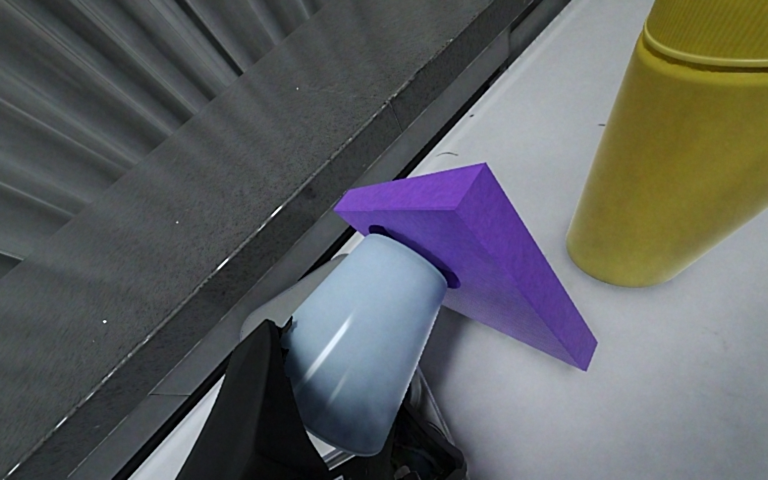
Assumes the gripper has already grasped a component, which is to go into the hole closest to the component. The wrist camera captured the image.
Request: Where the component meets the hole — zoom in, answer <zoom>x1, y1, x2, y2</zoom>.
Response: <zoom>250, 110, 530, 390</zoom>
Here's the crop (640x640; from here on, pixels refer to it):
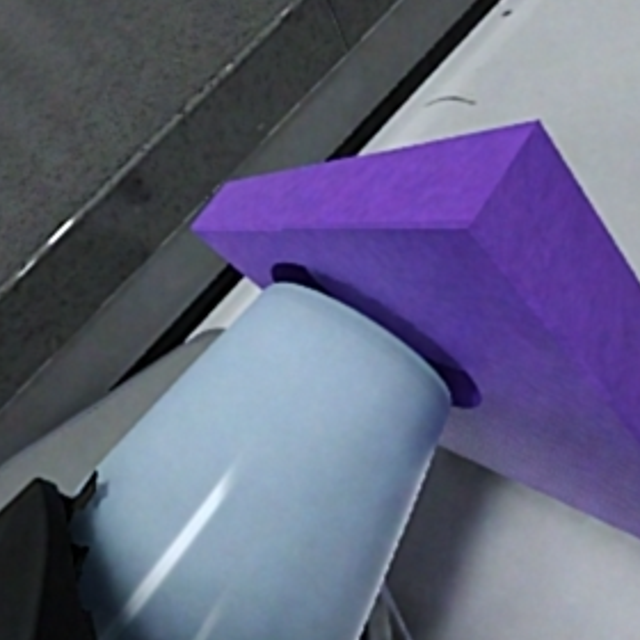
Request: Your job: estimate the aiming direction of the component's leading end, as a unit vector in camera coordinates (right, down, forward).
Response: [0.56, -0.79, 0.25]
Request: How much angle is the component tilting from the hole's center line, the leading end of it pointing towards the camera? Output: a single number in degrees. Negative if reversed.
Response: -1
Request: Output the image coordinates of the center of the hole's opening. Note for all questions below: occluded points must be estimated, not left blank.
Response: (369, 338)
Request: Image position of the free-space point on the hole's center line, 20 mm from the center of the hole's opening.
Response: (324, 406)
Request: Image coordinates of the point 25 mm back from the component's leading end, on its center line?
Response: (304, 426)
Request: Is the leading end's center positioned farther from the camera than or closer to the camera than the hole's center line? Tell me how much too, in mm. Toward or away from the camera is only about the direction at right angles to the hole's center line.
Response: Hard to tell from this view: somewhere between 2.0 mm closer and 8.0 mm farther. I'd look again from closer, or from another side.
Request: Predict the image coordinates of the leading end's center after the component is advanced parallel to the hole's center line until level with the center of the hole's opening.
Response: (361, 340)
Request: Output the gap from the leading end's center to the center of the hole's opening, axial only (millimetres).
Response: 1.4
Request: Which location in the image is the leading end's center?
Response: (358, 344)
